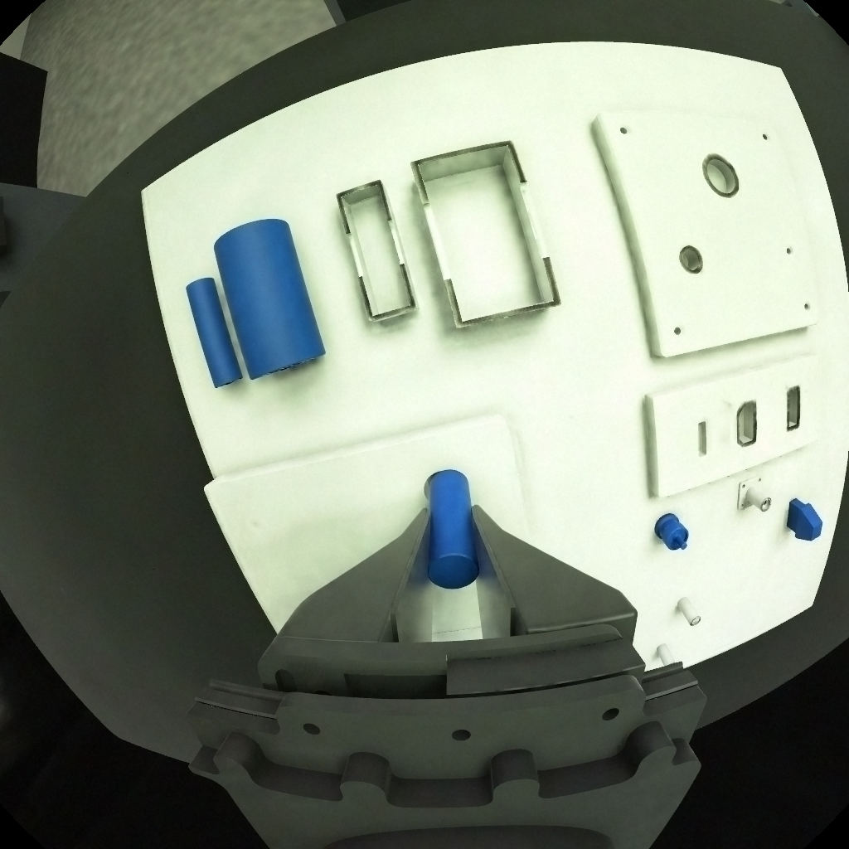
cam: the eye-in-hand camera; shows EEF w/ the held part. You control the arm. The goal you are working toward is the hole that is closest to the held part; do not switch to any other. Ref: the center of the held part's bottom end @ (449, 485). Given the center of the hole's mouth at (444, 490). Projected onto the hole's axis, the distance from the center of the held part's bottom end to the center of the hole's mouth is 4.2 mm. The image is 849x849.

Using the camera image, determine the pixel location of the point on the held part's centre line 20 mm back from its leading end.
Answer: (450, 515)
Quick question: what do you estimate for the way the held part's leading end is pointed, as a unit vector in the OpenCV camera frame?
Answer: [0.03, -0.40, 0.92]
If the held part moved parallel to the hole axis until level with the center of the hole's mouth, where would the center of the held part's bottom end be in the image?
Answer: (449, 481)
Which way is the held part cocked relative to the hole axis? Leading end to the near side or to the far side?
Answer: near side
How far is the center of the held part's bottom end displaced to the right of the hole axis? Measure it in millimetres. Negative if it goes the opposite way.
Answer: 1.7
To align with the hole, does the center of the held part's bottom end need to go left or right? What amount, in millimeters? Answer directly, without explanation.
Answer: left, 1.7 mm
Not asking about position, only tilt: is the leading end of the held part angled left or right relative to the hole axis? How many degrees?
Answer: left, 4°
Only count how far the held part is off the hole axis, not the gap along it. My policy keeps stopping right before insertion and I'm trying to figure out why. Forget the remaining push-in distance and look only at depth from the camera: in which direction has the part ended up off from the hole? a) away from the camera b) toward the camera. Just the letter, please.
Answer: b
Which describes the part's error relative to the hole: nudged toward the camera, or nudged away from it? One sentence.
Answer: It's nudged toward the camera.
